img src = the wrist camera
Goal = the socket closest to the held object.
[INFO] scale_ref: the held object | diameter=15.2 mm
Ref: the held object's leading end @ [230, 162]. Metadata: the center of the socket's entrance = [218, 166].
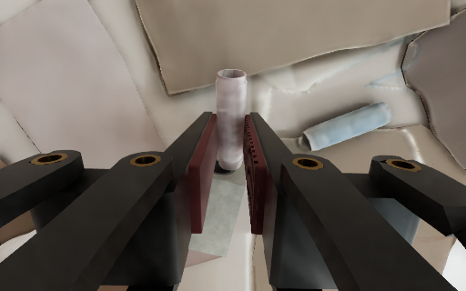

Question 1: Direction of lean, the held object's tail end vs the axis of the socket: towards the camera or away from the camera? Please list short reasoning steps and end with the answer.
If it were straight, the held object would be seen about 66° from end-on
It's seen about 50° from end-on
Its tail end leans 66 - 50 = 16° towards the camera, so its leading end points away from the camera
=> Towards
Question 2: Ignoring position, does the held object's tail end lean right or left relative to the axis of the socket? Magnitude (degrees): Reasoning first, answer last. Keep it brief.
Leading end at [230, 162]
50 mm back along its center line: [231, 83]
If it were straight, that would be at [250, 79]
The difference has a component of 17.4 px left
At about 1.97 px/mm, that's 17.4 / 1.97 = 8.8 mm
Its tail end leans asin(8.8 / 50) = 10° that way, so its leading end points right
=> Left, 10 degrees
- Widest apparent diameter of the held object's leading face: 23 px
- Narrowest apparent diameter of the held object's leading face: 15 px
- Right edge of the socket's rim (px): [231, 169]
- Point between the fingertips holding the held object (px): [230, 133]
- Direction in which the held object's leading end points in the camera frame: [-0.02, 0.81, 0.58]
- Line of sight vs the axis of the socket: 64 degrees
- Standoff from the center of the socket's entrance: 3.9 mm
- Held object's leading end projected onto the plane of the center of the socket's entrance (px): [229, 168]
